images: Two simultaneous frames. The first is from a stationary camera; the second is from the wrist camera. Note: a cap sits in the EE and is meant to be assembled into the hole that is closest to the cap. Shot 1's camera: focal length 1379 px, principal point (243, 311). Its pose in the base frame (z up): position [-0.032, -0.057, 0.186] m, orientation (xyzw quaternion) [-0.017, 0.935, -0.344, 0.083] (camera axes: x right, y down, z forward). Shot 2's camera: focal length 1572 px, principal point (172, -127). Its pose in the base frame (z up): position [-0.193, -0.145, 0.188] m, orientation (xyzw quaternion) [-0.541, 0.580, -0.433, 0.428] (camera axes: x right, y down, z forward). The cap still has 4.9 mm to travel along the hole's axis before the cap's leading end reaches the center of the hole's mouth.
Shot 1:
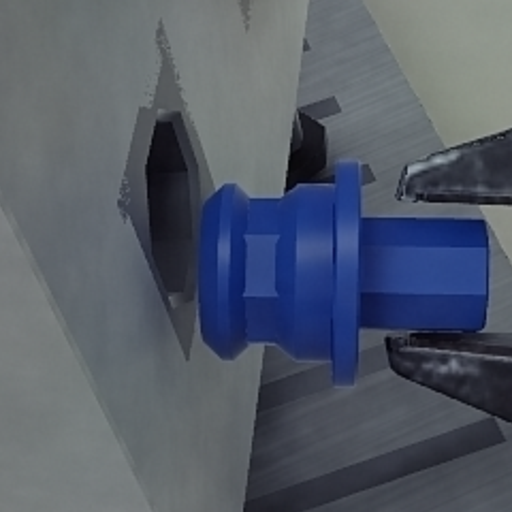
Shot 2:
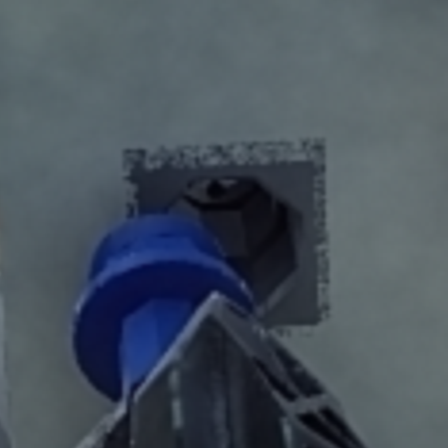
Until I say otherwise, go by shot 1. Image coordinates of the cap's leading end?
(205, 271)

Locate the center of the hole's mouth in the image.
(174, 206)

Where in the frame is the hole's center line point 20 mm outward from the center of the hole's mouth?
(359, 194)

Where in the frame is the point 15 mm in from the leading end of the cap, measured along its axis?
(353, 274)

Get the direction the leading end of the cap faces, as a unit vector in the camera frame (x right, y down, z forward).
[-1.00, -0.02, 0.06]

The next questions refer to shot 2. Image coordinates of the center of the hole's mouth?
(229, 246)

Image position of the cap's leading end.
(156, 263)

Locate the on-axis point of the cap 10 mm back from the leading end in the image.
(162, 309)

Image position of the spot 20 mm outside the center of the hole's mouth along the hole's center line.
(237, 316)

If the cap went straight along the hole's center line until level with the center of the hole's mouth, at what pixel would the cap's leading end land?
(156, 247)

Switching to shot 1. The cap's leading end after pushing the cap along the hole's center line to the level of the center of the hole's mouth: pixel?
(159, 274)

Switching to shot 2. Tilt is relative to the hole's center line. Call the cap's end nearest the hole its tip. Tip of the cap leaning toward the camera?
Yes

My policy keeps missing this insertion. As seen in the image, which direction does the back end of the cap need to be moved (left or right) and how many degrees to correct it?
Left, 3 degrees

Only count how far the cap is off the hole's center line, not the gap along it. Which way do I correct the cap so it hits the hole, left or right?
right

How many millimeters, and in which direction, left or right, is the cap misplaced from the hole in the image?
9.9 mm, left

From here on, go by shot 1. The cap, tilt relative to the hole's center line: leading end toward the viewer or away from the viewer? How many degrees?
9 degrees toward

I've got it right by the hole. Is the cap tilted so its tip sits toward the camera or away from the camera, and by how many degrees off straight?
Tip toward the camera, 9°
